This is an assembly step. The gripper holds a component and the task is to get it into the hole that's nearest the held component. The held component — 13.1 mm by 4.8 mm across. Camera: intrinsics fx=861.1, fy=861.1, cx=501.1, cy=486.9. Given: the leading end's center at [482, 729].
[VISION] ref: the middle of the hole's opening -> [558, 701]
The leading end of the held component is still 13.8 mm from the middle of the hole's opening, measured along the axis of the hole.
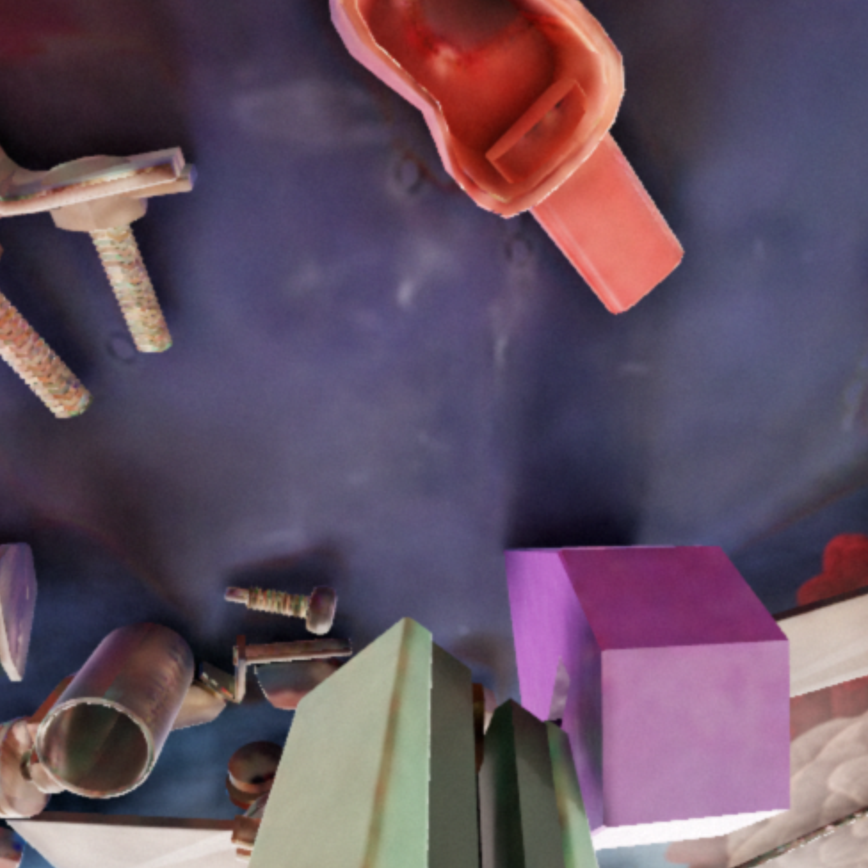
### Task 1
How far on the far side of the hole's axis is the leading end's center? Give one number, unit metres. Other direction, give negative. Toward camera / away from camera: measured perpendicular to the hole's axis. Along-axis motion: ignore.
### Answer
-0.0084
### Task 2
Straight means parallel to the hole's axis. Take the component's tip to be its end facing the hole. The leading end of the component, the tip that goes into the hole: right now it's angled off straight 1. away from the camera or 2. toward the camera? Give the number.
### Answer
2
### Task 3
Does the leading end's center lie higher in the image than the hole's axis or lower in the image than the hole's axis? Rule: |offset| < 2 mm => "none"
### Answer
Lower
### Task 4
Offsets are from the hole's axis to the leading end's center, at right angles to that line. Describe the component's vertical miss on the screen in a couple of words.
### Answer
Too far down
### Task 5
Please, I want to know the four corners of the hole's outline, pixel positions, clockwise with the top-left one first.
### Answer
[559, 653], [570, 680], [556, 749], [547, 721]
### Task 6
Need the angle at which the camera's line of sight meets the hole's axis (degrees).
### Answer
74
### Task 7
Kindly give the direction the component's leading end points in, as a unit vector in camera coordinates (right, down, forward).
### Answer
[0.99, -0.03, 0.13]
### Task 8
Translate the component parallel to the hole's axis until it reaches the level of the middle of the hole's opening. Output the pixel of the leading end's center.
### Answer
[576, 722]
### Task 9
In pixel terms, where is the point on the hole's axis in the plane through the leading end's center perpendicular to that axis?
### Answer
[470, 707]
